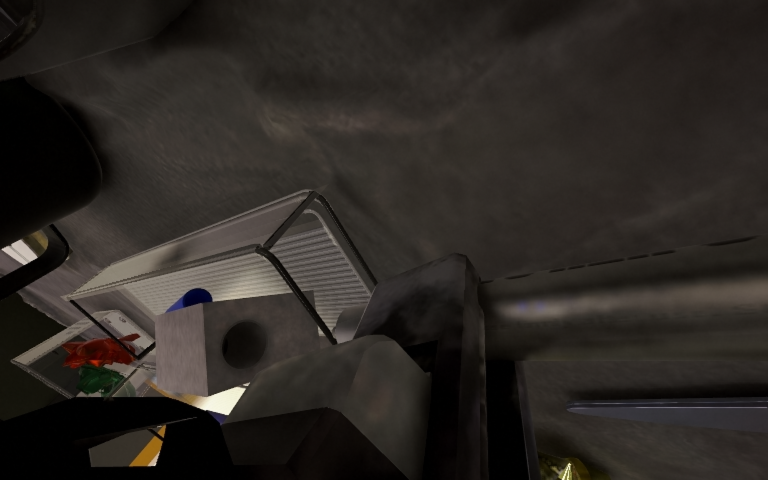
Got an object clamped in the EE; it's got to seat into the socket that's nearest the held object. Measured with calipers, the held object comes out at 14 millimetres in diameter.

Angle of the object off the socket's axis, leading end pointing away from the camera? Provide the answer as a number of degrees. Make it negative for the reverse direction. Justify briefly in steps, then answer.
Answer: Leading end at (334, 332)
50 mm back along its center line: (521, 316)
If it were straight, that would be at (525, 316)
The difference has a component of 4.5 px closer to the camera
At about 1.68 px/mm, that's 4.5 / 1.68 = 2.7 mm
Its tail end leans asin(2.7 / 50) = 3° that way, so its leading end points farther from the camera
So: 3

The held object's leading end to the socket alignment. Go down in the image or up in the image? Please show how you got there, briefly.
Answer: Leading end at (334, 332), socket at (245, 344)
Gap along the axis ≈ 50.0 mm
Pushed straight in, it lands at (243, 340)
Its miss has a component of 4.6 px up in the image
Scale that way ≈ 2.84 px/mm
Offset = 4.6 / 2.84 = 1.6 mm
So: Down

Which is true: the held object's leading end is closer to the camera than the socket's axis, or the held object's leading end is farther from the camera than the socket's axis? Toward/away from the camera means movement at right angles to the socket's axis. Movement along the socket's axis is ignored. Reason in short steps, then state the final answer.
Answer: Leading end at (334, 332), socket at (245, 344)
Gap along the axis ≈ 50.0 mm
Pushed straight in, it lands at (243, 340)
Its miss has a component of 2.0 px closer to the camera
Scale that way ≈ 2.65 px/mm
Offset = 2.0 / 2.65 = 0.8 mm
So: Closer

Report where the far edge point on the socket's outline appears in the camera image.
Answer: (266, 342)

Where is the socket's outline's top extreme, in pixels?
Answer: (246, 321)

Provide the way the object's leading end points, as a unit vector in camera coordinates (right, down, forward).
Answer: [-0.73, 0.25, 0.63]

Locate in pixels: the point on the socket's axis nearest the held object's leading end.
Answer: (336, 338)
